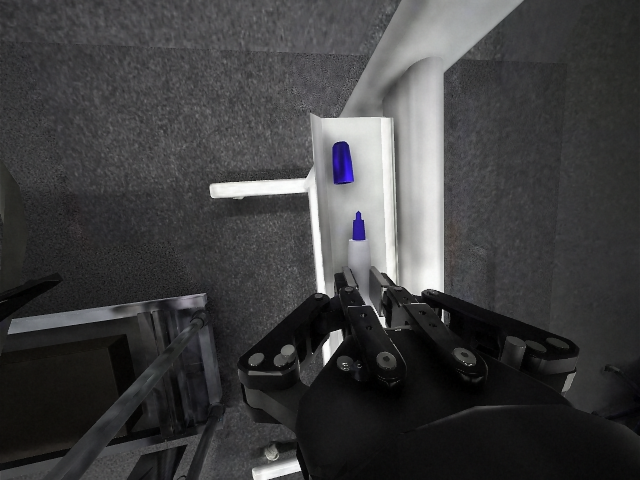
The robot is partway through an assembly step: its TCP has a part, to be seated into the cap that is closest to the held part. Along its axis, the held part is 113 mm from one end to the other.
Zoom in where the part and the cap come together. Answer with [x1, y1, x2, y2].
[320, 170, 430, 280]
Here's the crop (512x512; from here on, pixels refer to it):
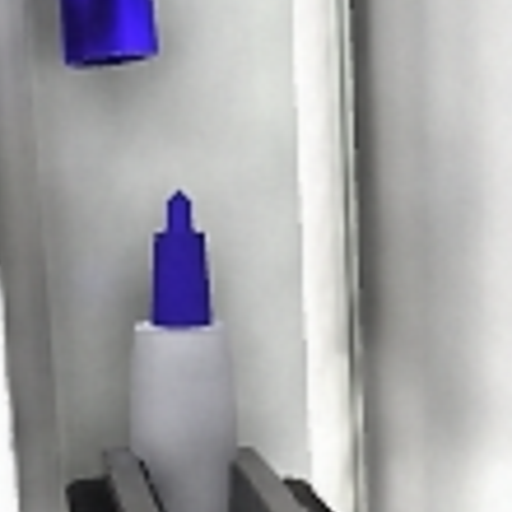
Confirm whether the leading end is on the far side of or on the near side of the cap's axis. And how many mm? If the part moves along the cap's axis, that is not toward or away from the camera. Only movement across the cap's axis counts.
Hard to tell from this view: somewhere between 10.0 mm to the near side and 16.0 mm to the far side. A closer look or another angle would help.
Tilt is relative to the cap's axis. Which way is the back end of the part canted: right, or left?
It's canted left.
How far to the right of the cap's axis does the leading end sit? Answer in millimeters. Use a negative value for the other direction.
8.8
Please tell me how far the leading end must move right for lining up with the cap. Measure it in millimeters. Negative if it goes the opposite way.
-8.8
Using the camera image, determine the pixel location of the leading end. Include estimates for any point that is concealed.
[178, 188]
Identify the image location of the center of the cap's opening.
[111, 60]
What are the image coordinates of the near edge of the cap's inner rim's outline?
[110, 56]
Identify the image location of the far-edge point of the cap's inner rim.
[112, 64]
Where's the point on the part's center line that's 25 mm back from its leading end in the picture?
[181, 342]
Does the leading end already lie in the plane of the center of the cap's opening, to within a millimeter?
no
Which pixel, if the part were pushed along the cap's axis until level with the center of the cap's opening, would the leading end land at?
[166, 51]
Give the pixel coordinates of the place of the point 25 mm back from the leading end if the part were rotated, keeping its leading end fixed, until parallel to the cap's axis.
[191, 341]
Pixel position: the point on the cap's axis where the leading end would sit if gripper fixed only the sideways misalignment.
[124, 194]
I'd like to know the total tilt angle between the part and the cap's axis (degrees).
3.6
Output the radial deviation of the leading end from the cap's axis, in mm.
9.0
